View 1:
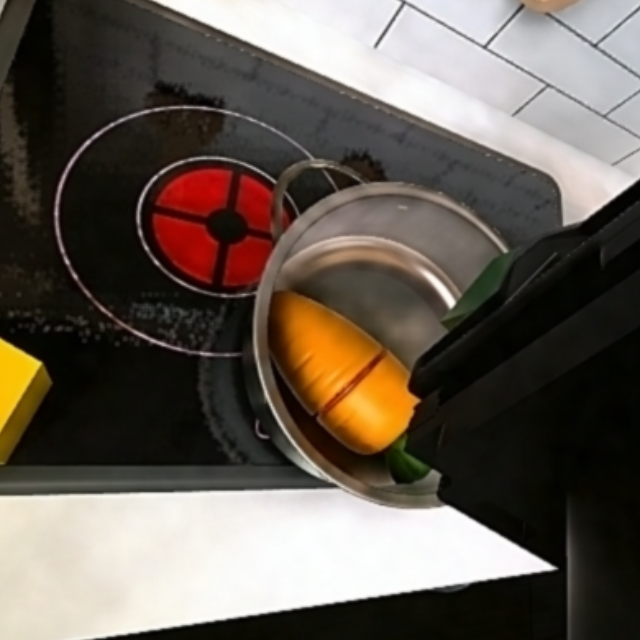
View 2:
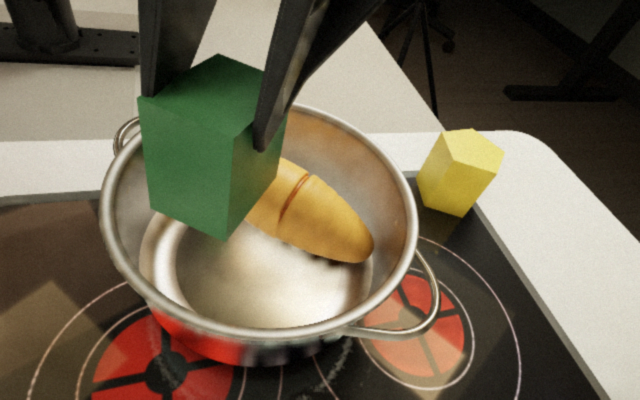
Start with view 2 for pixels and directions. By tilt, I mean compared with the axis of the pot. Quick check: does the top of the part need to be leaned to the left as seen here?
Yes.
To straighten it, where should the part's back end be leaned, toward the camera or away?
It should be leaned toward the camera.
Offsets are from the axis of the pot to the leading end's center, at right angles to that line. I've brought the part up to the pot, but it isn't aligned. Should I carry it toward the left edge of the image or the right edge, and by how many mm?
The right edge, 19.2 mm
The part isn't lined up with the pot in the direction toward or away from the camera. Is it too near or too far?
Too near
